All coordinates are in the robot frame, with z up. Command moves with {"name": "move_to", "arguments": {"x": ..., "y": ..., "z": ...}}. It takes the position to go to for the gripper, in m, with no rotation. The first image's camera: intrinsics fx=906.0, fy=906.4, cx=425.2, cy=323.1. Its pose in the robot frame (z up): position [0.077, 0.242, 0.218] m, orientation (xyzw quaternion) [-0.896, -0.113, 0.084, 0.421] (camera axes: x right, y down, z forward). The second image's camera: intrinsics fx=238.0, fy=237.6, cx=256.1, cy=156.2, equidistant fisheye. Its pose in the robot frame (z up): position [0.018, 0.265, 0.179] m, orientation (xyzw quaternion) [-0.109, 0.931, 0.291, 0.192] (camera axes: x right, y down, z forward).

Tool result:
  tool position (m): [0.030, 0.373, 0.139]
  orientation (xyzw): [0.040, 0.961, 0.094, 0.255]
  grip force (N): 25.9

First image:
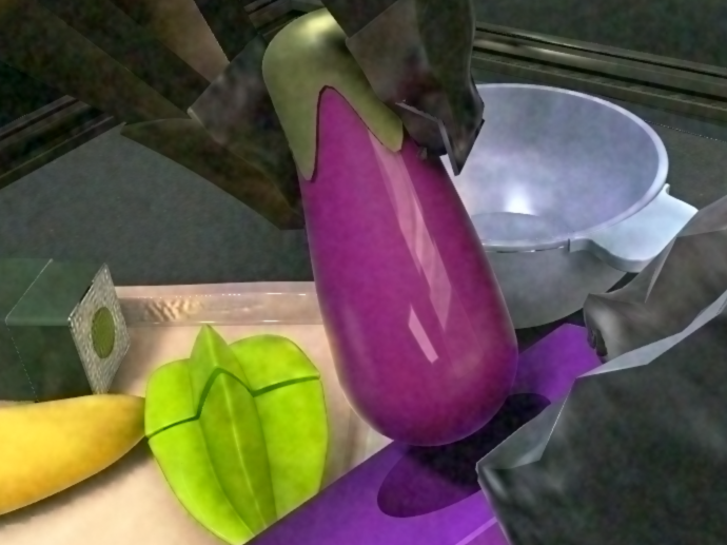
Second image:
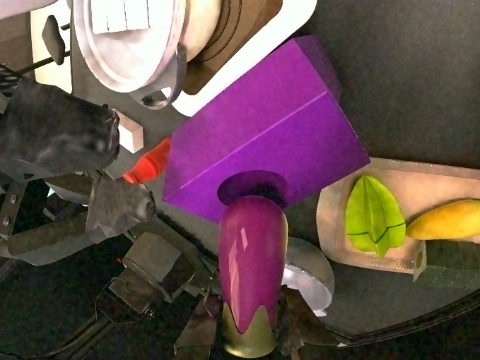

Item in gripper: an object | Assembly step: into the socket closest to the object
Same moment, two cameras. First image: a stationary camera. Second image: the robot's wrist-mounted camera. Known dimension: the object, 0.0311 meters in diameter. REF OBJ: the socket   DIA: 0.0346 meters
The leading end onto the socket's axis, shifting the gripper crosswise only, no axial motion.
{"name": "move_to", "arguments": {"x": 0.030, "y": 0.373, "z": 0.139}}
